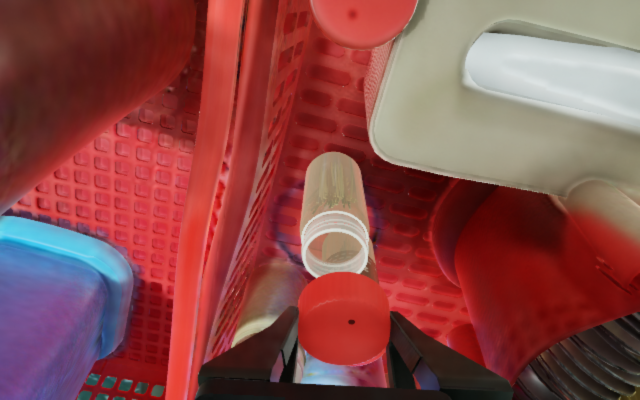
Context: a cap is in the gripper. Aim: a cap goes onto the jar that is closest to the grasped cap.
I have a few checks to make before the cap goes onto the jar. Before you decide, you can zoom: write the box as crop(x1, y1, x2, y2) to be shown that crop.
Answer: crop(220, 220, 400, 400)
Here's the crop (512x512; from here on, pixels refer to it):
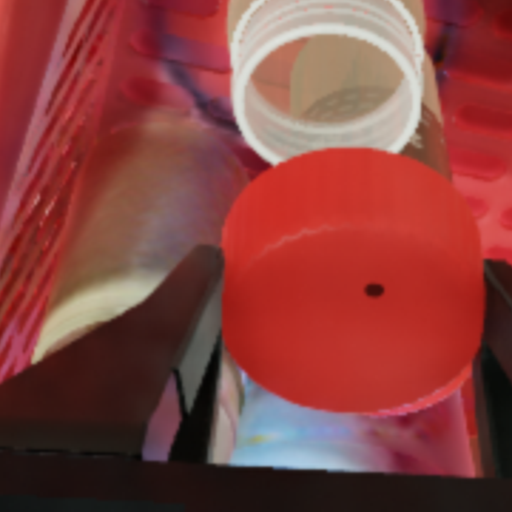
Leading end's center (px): (350, 248)
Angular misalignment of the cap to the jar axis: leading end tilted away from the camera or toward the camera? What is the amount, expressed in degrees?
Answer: Toward, 0.2°
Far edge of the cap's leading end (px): (352, 341)
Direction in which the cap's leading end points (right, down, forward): [0.03, -0.48, 0.88]
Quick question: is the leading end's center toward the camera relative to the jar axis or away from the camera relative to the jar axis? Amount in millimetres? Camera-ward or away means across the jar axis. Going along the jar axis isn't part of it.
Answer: Away, 8.8 mm
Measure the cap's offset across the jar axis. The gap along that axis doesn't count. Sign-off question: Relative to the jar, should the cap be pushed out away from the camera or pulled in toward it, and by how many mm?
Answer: In toward the camera, 8.8 mm
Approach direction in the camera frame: [0.02, -0.48, 0.88]
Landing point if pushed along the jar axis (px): (345, 144)
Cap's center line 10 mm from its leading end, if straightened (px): (352, 293)
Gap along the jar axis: 27.5 mm
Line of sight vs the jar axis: 36.4°
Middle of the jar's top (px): (327, 106)
